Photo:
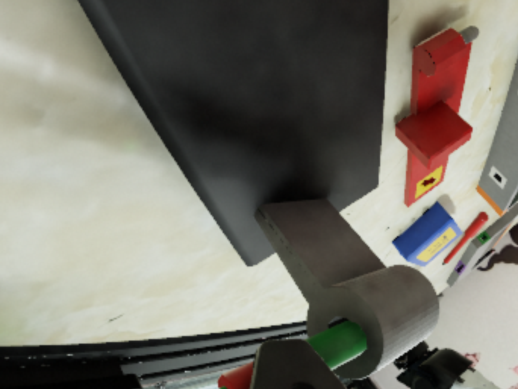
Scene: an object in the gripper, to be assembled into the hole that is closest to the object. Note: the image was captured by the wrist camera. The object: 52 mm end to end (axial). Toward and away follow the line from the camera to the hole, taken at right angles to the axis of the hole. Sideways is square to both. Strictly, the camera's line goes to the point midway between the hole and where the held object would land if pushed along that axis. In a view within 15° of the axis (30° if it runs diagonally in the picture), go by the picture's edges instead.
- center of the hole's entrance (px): (342, 334)
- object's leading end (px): (354, 337)
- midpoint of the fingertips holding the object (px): (278, 357)
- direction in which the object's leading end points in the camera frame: [0.76, -0.14, 0.63]
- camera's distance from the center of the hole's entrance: 15.1 cm
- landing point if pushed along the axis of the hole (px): (356, 336)
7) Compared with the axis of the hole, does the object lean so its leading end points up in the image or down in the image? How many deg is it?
0°
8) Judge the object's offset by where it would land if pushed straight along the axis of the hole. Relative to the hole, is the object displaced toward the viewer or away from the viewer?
Toward the viewer
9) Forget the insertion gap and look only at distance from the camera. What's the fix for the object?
Move it away from the camera.
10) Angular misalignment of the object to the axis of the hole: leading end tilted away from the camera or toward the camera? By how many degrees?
toward, 9°
